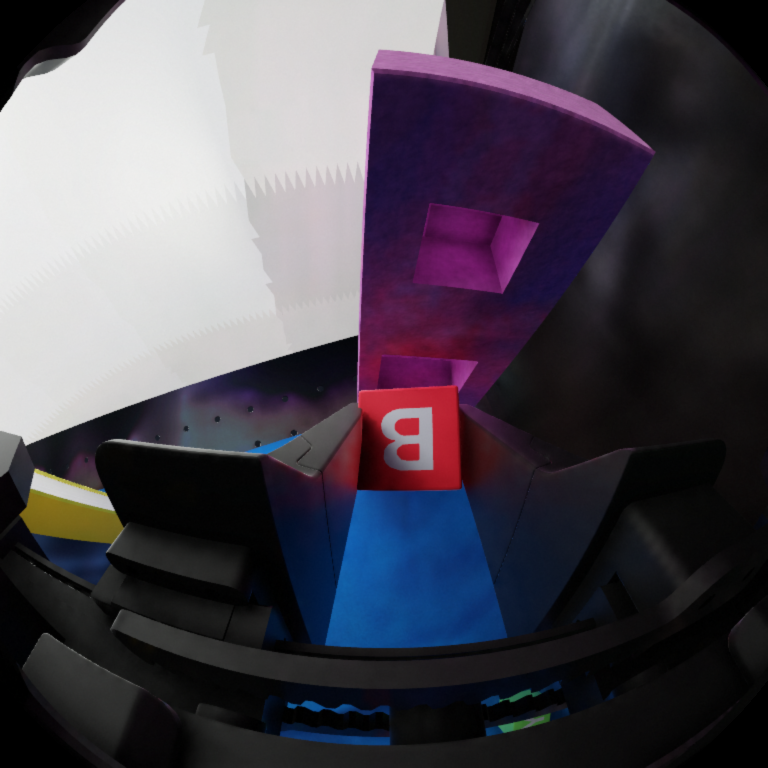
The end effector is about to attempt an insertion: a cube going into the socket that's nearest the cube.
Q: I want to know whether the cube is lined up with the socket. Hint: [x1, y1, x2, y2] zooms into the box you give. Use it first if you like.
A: [320, 270, 530, 480]
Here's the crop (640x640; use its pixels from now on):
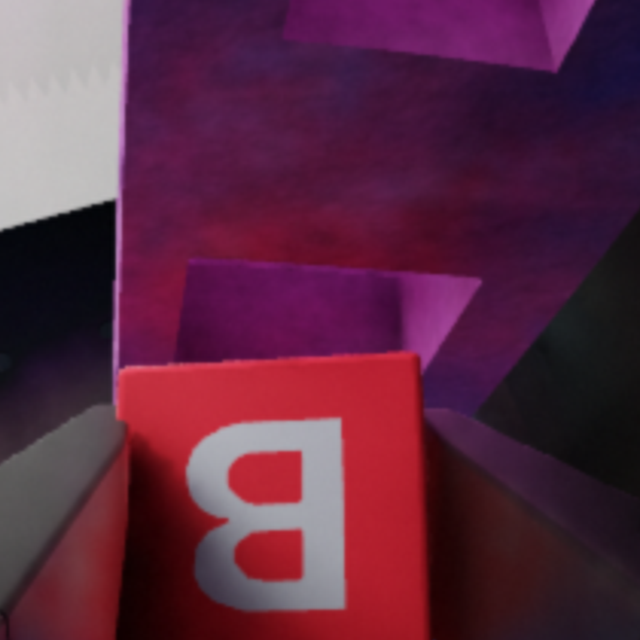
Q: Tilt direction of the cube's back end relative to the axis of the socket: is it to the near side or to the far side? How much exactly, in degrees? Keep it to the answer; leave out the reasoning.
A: Far side, 7.5 deg
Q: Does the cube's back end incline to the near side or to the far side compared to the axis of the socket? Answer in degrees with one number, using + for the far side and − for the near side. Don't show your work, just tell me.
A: +7.5
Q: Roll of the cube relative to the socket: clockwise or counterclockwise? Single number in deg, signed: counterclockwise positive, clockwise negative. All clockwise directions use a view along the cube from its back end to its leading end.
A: +16.2
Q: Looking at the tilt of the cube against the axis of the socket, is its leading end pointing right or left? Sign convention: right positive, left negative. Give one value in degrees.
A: -0.3
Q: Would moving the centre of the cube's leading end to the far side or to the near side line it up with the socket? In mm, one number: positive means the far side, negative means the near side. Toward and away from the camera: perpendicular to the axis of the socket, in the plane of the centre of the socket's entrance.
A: +3.3
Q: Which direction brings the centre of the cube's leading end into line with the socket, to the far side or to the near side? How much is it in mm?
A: Far side, 3.3 mm
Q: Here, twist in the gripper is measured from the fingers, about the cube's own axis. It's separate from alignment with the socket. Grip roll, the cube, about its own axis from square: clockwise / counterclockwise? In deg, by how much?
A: Counterclockwise, 12.6 deg
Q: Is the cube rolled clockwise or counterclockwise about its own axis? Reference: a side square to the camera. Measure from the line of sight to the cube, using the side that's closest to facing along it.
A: Counterclockwise
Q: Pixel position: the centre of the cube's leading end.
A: [284, 398]
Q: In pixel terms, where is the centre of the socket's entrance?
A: [313, 335]
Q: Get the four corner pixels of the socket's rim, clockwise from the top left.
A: [188, 256], [484, 278], [407, 395], [170, 382]
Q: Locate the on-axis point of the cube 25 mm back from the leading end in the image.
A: [286, 627]
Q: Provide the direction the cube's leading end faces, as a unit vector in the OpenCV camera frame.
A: [0.01, -0.95, 0.32]
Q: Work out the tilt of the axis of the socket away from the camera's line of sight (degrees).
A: 63.3 deg
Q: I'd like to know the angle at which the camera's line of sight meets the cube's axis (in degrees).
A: 74.3 deg
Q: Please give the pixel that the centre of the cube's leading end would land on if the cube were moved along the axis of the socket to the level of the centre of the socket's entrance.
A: [283, 322]
